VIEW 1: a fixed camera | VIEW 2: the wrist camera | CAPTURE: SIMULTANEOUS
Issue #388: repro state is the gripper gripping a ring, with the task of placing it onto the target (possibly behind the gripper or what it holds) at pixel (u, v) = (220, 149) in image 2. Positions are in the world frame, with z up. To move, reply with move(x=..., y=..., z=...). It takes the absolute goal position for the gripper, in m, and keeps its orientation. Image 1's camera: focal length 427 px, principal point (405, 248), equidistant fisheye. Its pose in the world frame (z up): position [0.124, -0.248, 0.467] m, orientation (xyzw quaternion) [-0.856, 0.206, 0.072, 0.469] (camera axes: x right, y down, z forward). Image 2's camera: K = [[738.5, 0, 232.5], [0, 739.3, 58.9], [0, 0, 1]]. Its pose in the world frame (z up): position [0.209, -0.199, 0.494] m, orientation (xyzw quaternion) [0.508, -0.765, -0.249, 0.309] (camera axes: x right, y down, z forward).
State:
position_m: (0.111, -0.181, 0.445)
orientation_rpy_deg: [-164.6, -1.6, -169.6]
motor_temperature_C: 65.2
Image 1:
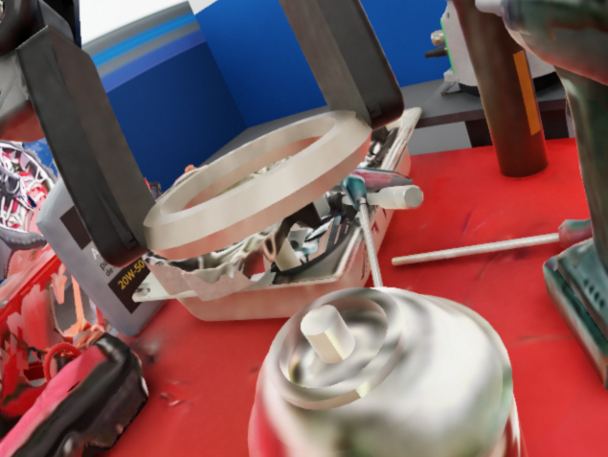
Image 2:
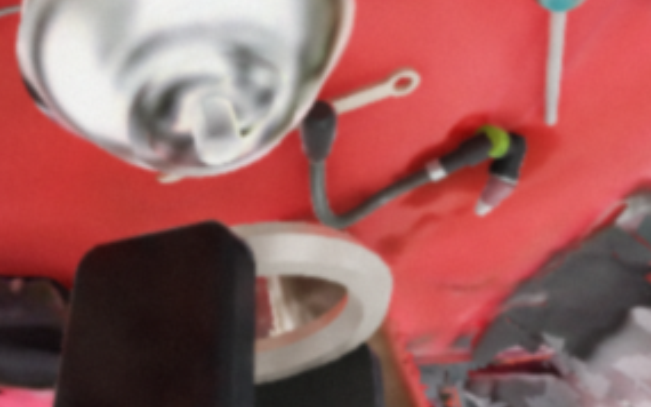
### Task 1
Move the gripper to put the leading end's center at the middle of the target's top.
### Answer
move(x=0.109, y=-0.183, z=0.417)
